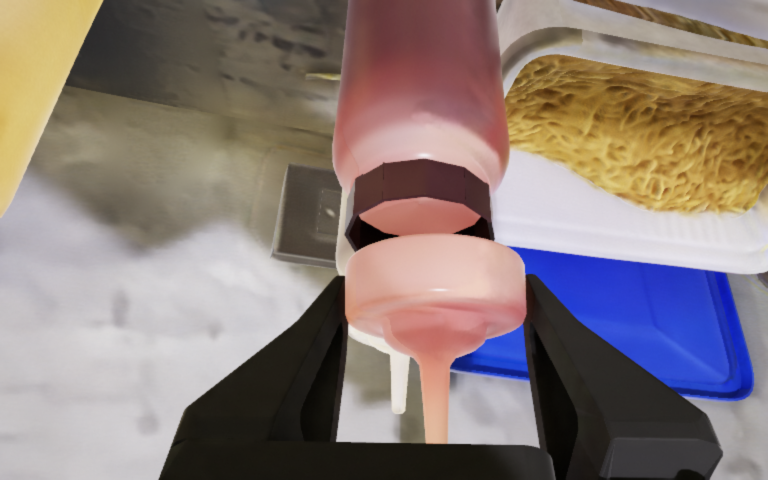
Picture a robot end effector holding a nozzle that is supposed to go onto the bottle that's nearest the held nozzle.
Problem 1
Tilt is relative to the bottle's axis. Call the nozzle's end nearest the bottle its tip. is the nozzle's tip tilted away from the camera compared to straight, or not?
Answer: no
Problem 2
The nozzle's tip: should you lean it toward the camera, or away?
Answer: away
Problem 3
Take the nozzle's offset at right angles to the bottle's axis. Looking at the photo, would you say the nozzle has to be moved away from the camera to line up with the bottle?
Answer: Yes
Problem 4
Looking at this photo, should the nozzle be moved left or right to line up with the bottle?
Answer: It should be moved left.
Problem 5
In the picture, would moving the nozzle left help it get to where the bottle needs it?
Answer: Yes
